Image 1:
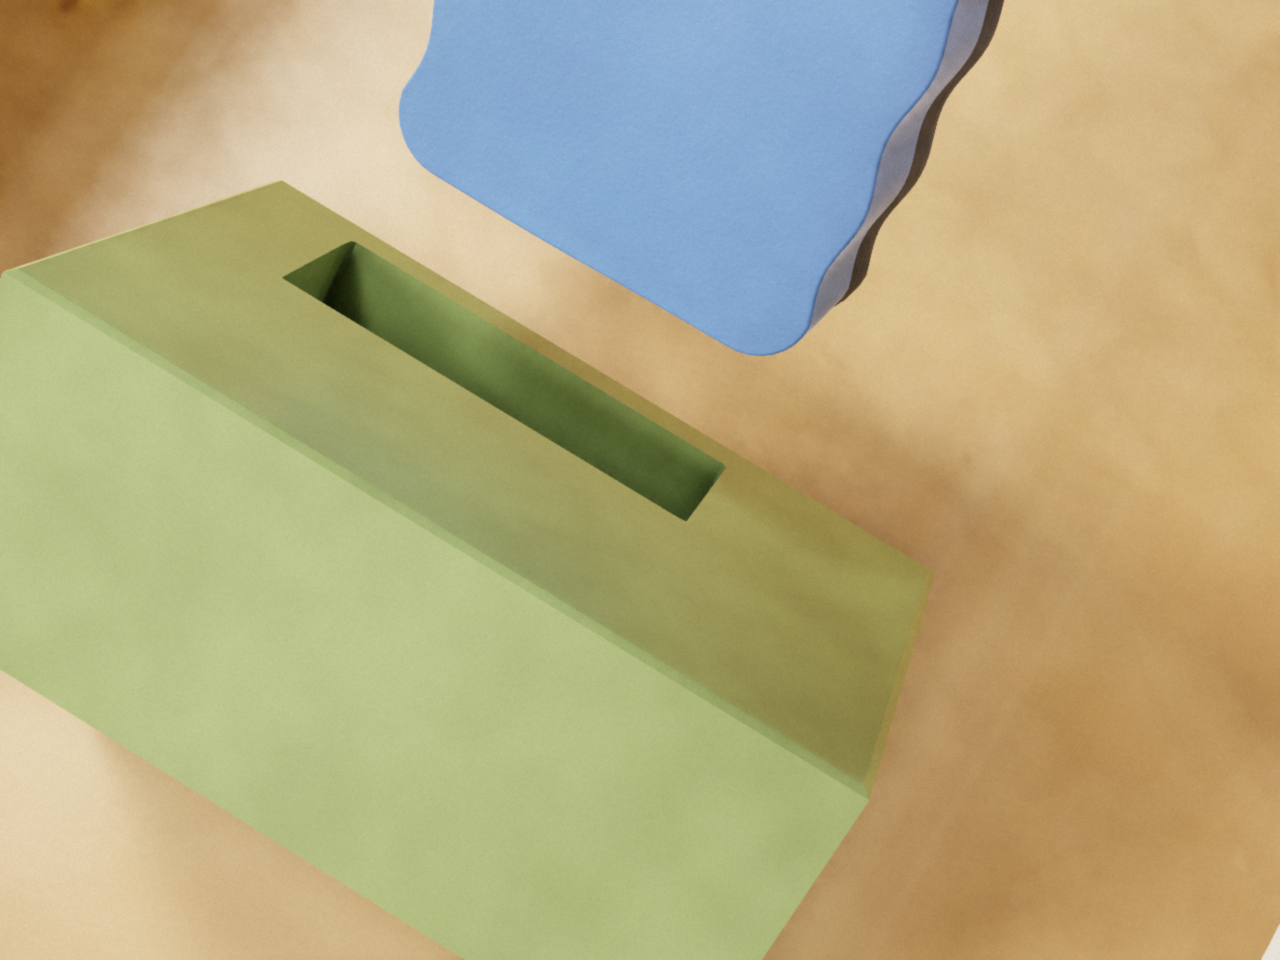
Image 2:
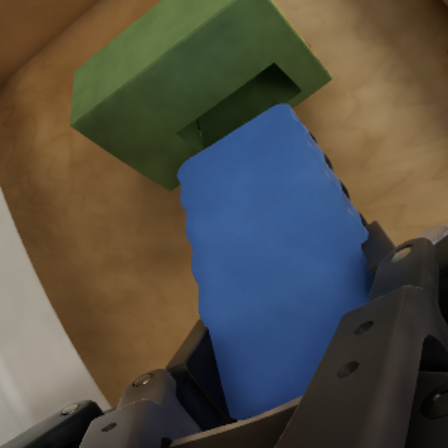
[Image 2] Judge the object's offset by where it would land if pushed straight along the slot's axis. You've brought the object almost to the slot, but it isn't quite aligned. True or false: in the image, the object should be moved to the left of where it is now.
False
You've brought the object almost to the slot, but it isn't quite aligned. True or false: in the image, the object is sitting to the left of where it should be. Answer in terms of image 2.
True
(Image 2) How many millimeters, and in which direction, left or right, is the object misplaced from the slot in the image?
3.6 mm, left
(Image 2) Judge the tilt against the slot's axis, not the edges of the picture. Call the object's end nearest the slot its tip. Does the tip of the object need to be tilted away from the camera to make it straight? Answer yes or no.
no
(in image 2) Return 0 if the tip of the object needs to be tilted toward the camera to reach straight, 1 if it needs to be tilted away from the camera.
0
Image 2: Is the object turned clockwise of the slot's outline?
Yes.
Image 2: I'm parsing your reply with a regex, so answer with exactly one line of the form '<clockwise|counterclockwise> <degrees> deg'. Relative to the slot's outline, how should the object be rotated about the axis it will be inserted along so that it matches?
counterclockwise 5.7 deg
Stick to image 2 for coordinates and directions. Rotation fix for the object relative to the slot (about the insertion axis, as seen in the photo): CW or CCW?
CCW
